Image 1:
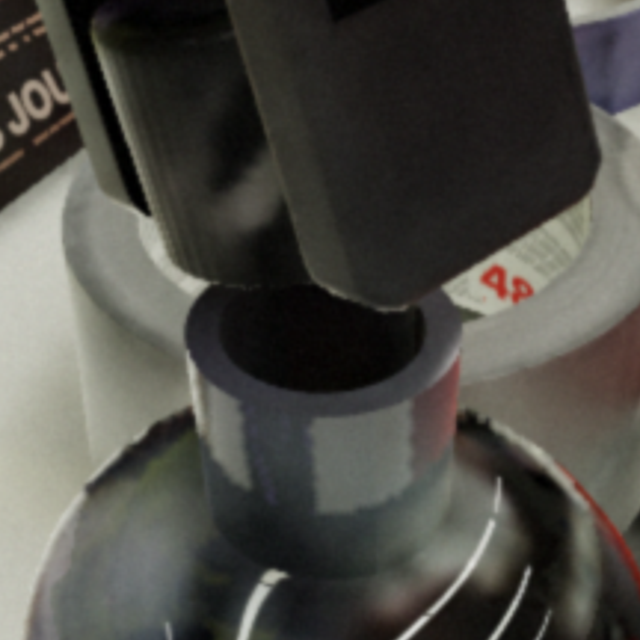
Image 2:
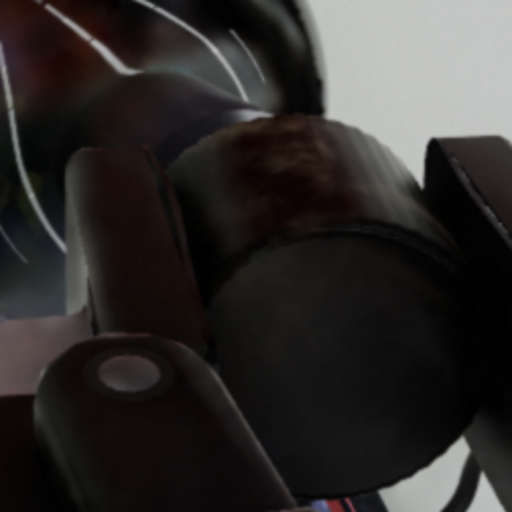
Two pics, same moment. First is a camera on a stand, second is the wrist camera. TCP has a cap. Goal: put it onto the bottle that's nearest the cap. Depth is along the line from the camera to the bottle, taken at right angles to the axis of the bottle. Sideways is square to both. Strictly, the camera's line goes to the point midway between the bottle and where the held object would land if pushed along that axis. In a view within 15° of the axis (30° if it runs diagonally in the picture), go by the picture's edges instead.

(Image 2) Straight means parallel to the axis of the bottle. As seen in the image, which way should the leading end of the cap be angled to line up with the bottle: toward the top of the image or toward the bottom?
bottom
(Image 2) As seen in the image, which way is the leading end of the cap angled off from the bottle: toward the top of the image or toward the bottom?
top
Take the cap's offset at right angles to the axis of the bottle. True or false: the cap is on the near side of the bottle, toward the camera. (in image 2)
True
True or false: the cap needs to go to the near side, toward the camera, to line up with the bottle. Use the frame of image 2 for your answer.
False
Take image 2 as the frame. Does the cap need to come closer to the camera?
No.
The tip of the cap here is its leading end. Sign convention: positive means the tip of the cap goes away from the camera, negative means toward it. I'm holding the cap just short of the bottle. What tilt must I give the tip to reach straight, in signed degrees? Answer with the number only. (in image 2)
-7
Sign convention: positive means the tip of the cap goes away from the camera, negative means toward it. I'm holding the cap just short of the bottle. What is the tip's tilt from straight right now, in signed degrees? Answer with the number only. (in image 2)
7
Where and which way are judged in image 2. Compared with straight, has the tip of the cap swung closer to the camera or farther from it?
farther
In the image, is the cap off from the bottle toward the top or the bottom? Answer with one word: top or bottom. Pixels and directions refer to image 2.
top
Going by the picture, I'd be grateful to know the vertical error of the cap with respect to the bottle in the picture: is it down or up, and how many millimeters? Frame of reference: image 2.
Up, 1 mm
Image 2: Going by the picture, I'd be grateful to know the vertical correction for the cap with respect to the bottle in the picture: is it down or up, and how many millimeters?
Down, 1 mm
